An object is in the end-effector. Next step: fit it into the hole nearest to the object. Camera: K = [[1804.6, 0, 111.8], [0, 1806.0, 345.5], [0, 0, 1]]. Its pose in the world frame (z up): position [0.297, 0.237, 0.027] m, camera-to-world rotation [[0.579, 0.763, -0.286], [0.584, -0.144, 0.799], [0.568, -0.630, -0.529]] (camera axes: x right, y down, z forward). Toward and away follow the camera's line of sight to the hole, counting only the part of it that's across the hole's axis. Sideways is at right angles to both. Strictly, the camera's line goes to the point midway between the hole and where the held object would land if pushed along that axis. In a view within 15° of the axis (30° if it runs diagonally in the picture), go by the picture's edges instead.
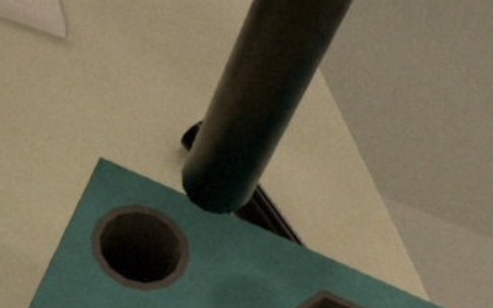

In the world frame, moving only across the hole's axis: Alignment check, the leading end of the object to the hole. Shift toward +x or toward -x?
-x
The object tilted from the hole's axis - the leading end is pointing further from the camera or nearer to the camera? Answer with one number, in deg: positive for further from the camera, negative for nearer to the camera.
11
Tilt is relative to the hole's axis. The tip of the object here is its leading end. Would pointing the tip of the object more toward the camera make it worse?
No
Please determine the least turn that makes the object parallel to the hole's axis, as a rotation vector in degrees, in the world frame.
[-10, -5, -3]
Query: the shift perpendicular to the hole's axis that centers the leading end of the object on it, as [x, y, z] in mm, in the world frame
[-3.6, -6.1, -3.4]
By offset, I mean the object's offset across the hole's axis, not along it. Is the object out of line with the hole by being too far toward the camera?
No
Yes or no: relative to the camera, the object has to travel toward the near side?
Yes
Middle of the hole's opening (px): [140, 247]
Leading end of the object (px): [217, 179]
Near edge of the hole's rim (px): [125, 278]
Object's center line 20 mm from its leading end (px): [244, 122]
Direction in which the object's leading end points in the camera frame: [-0.14, 0.32, 0.94]
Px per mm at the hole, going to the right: 6.1
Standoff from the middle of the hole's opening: 19.4 mm
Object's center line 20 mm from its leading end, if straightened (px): [254, 102]
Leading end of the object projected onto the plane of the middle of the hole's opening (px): [186, 246]
